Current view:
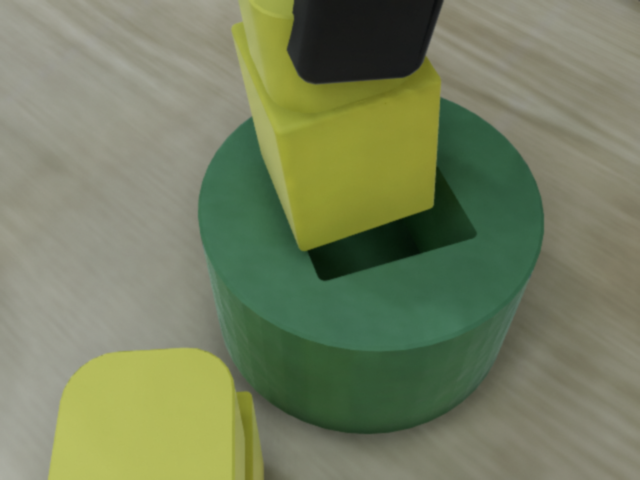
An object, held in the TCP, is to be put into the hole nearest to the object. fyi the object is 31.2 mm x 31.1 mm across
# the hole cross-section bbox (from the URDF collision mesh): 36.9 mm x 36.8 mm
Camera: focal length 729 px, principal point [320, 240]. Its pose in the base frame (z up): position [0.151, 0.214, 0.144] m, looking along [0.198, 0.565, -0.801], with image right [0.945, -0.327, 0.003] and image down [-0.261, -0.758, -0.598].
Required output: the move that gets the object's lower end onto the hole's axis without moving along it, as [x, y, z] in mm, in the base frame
[4.6, -4.8, 0.0]
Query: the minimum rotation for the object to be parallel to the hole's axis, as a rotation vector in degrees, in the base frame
[-1, 6, 0]
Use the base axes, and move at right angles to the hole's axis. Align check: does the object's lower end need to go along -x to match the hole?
No
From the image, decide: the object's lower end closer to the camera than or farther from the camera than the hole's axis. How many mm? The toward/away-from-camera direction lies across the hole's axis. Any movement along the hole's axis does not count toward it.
Farther, 2.6 mm
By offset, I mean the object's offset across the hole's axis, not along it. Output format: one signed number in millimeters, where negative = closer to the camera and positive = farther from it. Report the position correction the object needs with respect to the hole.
-2.6
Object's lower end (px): [344, 178]
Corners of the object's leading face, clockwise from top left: [260, 151], [382, 111], [435, 207], [301, 253]
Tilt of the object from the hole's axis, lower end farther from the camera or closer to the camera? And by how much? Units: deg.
Farther, 3°
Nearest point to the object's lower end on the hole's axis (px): [371, 188]
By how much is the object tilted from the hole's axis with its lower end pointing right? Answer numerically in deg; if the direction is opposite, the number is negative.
5
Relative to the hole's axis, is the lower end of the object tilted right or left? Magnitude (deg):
Right, 5°
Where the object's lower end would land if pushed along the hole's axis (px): [343, 186]
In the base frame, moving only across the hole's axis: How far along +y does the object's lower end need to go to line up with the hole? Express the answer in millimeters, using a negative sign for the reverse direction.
-4.8
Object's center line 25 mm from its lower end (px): [336, 100]
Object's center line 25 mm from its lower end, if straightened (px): [347, 95]
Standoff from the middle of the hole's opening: 2.8 mm
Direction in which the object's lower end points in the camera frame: [0.09, 0.55, 0.83]
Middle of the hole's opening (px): [370, 196]
